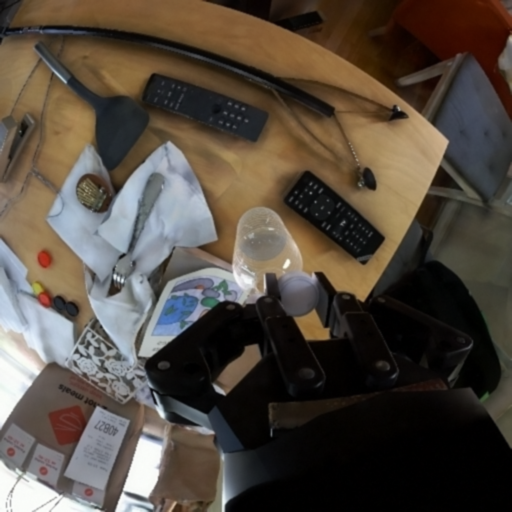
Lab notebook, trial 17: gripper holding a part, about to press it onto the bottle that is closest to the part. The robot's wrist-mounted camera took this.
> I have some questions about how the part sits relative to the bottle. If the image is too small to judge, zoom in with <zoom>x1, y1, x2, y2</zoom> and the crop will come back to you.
<zoom>210, 180, 350, 320</zoom>
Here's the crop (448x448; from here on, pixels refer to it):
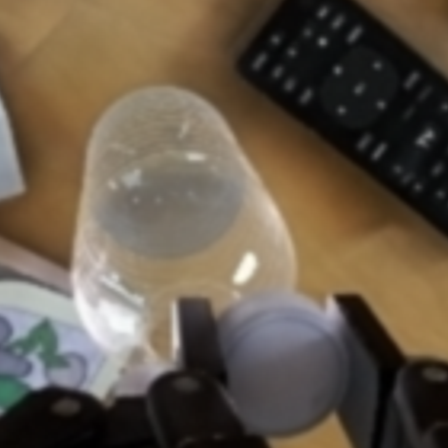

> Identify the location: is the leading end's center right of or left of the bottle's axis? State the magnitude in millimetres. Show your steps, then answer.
Leading end at (271, 356), bottle at (195, 334)
Gap along the axis ≈ 27.7 mm
Pushed straight on, it lands at (251, 302)
Its miss has a component of 62.6 px right
Scale that way ≈ 4.28 px/mm
Offset = 62.6 / 4.28 = 14.6 mm
Final answer: 14.6 mm right

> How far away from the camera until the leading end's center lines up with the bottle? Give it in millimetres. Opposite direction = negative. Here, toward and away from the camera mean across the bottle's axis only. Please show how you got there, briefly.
Leading end at (271, 356), bottle at (195, 334)
Gap along the axis ≈ 27.7 mm
Pushed straight on, it lands at (251, 302)
Its miss has a component of 15.9 px towards the camera
Scale that way ≈ 3.85 px/mm
Offset = 15.9 / 3.85 = 4.1 mm
Final answer: 4.1

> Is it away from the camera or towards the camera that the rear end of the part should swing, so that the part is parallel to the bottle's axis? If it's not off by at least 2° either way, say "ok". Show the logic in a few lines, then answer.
If it were straight, the part would be seen about 29° from end-on
It's seen about 22° from end-on
Its rear end leans 29 - 22 = 7° towards the camera, so its leading end points away from the camera
Final answer: Away
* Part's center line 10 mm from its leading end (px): (280, 374)
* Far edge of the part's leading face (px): (287, 417)
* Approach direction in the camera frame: [-0.03, -0.33, 0.94]
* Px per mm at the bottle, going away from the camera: 3.8
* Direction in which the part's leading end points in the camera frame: [-0.03, -0.20, 0.98]
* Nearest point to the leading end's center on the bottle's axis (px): (206, 393)
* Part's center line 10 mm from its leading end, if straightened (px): (279, 380)
